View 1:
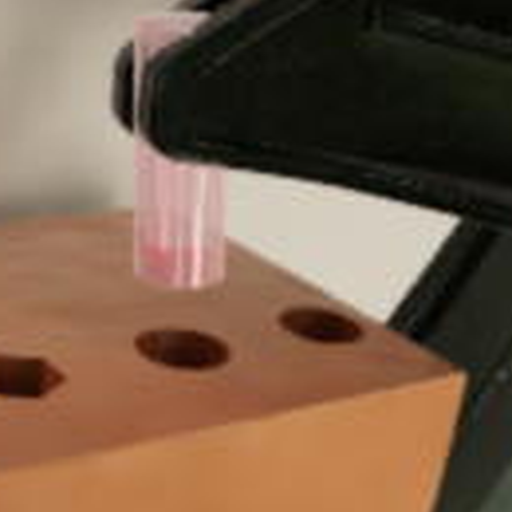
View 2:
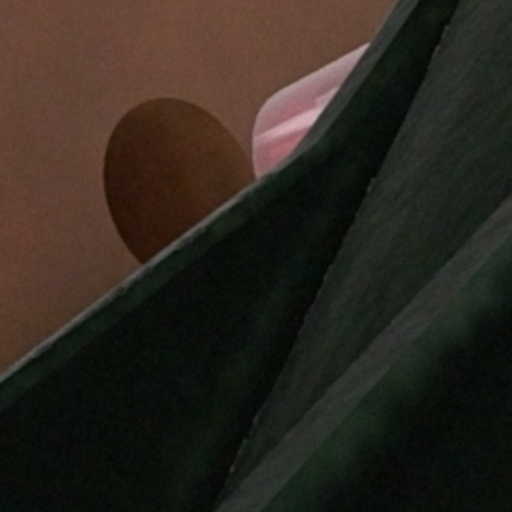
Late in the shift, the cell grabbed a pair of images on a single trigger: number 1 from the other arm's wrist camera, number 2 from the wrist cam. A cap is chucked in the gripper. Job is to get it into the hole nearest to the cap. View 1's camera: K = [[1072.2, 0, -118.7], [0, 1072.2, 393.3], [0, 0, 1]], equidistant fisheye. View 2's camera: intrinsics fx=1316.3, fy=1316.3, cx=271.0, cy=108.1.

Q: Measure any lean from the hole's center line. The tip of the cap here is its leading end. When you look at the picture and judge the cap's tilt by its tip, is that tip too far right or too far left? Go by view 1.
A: The tip is too far right.
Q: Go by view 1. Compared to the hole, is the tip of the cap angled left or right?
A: Right.
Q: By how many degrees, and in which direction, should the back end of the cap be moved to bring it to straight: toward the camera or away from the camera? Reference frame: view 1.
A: 2°, away from the camera
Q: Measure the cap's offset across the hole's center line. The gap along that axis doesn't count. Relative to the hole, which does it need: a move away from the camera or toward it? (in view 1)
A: toward
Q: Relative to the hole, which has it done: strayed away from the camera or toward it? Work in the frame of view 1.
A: away
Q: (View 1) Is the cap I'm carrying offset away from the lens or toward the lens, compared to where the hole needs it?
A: It's offset away from the lens.
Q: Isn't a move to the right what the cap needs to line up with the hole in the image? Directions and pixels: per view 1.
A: Yes
